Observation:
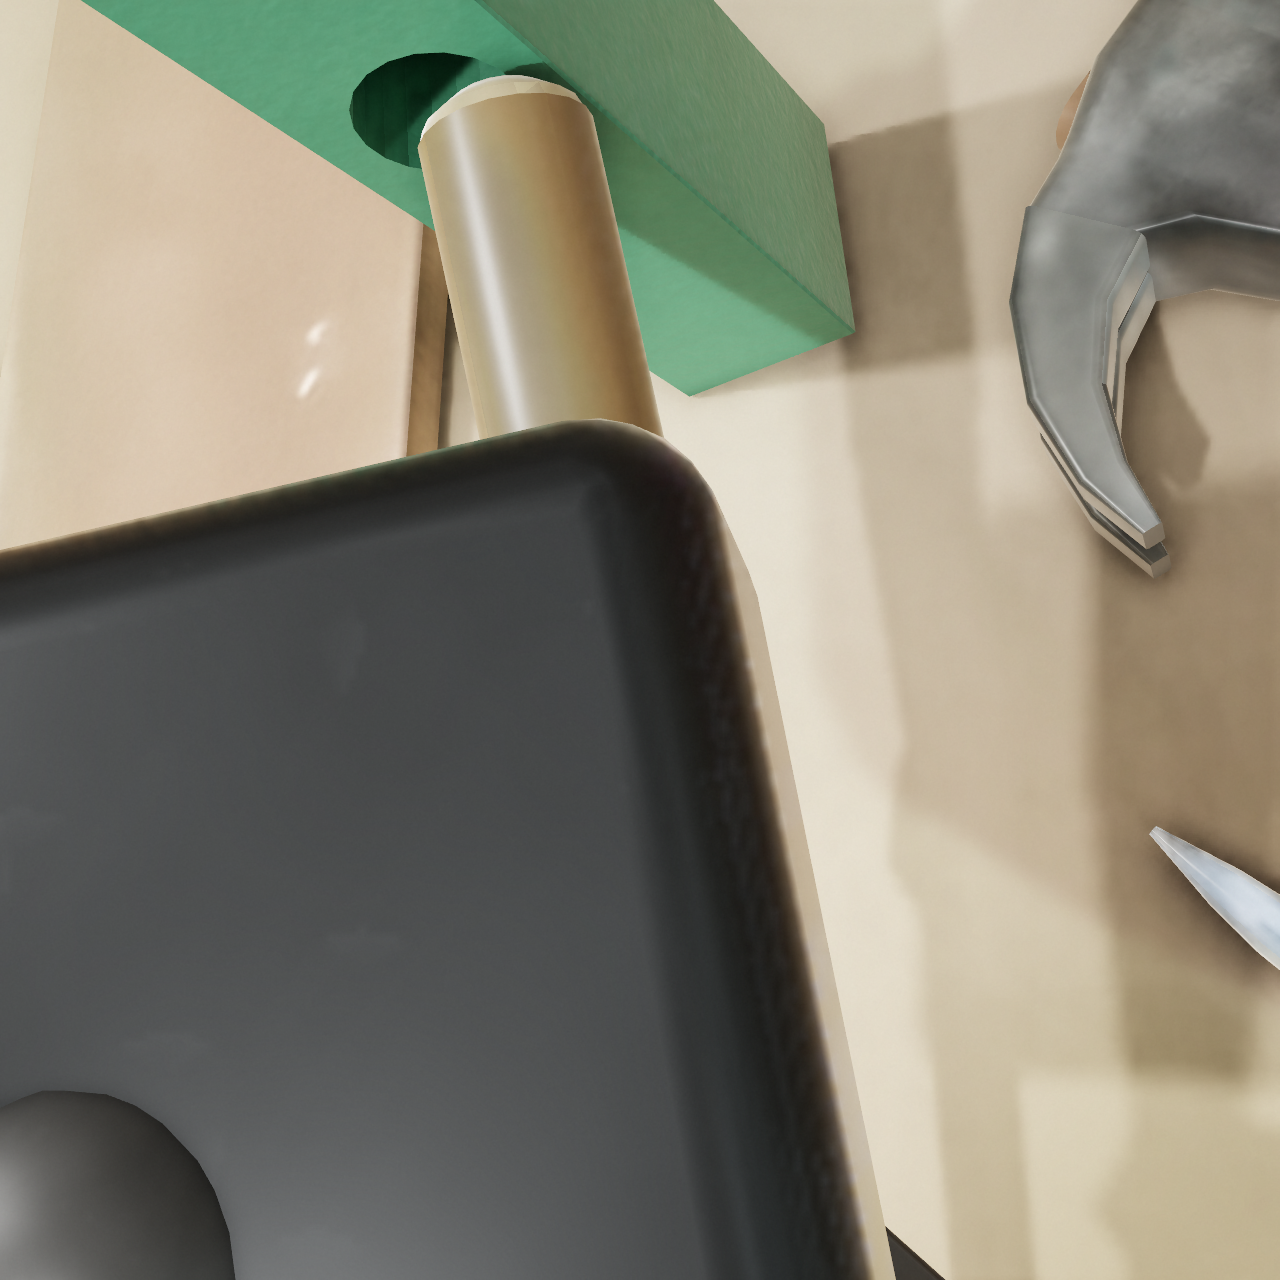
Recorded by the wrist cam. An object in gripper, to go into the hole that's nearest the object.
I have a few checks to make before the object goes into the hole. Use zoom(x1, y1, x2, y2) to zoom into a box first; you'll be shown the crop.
zoom(250, 0, 770, 520)
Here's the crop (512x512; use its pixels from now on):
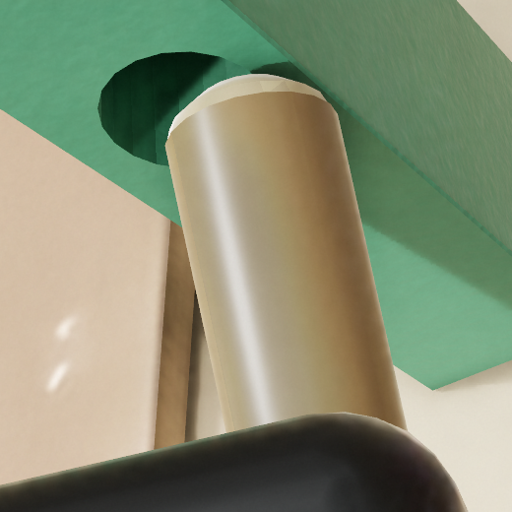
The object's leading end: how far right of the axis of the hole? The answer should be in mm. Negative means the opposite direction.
7.7
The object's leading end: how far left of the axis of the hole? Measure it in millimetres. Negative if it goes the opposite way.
-7.7
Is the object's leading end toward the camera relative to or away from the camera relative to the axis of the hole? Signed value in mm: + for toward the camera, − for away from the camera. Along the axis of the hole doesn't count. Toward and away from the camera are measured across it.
7.0
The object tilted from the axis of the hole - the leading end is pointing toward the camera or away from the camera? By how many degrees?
12.8° toward
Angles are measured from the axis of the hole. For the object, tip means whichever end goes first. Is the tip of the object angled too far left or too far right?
Too far left
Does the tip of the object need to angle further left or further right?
Further right
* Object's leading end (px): x=243, y=95
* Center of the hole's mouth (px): x=186, y=113
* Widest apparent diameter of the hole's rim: 174 px
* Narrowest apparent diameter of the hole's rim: 115 px
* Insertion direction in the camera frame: [-0.09, -0.95, 0.30]
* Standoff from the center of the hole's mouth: 3.0 mm
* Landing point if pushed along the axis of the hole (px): x=242, y=76
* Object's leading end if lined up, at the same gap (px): x=187, y=131
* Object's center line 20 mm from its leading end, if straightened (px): x=252, y=227
